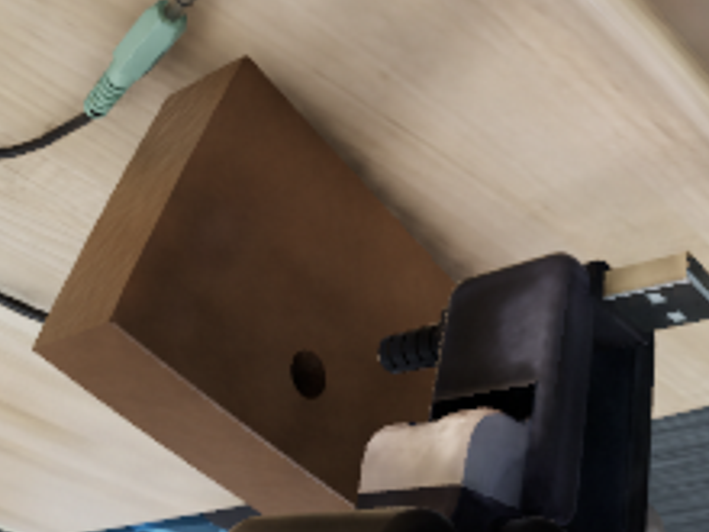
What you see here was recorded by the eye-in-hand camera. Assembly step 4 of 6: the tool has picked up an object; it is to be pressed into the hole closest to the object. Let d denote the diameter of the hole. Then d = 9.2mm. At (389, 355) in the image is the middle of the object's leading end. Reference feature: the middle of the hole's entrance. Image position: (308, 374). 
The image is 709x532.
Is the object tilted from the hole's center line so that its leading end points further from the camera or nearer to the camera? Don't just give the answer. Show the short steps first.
Leading end at (389, 355)
50 mm back along its center line: (659, 295)
If it were straight, that would be at (669, 292)
The difference has a component of 9.0 px nearer to the camera
At about 2.47 px/mm, that's 9.0 / 2.47 = 3.6 mm
Its rear end leans asin(3.6 / 50) = 4° that way, so its leading end points further from the camera
Answer: further

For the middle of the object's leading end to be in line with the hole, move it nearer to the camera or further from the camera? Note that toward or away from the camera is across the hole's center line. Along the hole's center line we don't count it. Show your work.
Leading end at (389, 355), hole at (308, 374)
Gap along the axis ≈ 21.5 mm
Pushed straight in, it lands at (297, 375)
Its miss has a component of 11.1 px nearer to the camera
Scale that way ≈ 3.71 px/mm
Offset = 11.1 / 3.71 = 3.0 mm
Answer: further

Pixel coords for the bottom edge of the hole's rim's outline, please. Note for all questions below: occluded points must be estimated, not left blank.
(314, 399)

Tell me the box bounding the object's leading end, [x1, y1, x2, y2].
[376, 336, 402, 374]

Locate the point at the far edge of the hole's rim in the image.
(324, 370)

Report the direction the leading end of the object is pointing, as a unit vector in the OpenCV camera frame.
[-0.82, 0.20, 0.54]
